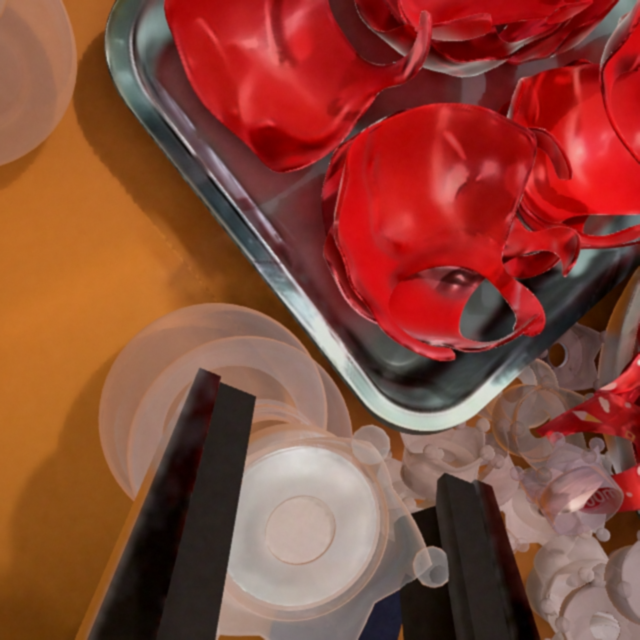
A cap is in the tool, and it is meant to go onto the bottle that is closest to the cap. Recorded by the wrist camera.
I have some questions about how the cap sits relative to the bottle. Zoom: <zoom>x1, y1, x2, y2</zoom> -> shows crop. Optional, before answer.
<zoom>110, 320, 420, 630</zoom>
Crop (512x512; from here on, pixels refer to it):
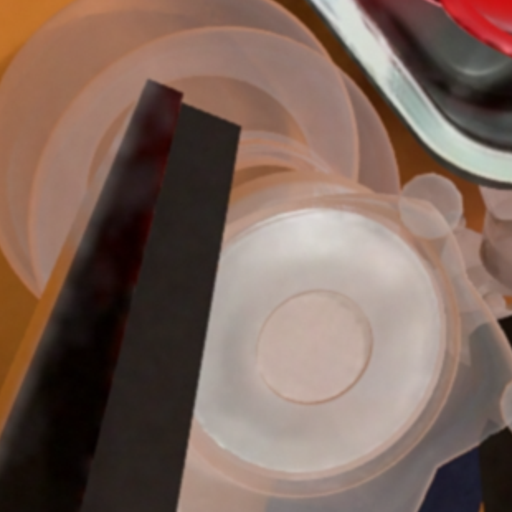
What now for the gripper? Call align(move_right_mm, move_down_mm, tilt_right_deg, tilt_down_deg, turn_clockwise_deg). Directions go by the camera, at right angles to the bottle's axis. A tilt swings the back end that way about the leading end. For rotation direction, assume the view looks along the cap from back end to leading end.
align(1.2, 1.5, 5, -3, 0)
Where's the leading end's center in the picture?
[295, 305]
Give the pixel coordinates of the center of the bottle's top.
[260, 260]
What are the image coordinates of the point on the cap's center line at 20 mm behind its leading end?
[323, 365]
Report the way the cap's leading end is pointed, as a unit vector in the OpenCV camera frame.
[-0.22, -0.06, 0.97]
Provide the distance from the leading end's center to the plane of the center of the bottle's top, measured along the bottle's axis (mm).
28.6
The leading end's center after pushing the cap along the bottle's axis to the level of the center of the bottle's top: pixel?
[253, 252]
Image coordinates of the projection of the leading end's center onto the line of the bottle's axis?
[304, 315]
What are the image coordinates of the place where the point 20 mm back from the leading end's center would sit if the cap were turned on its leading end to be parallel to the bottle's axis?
[337, 356]
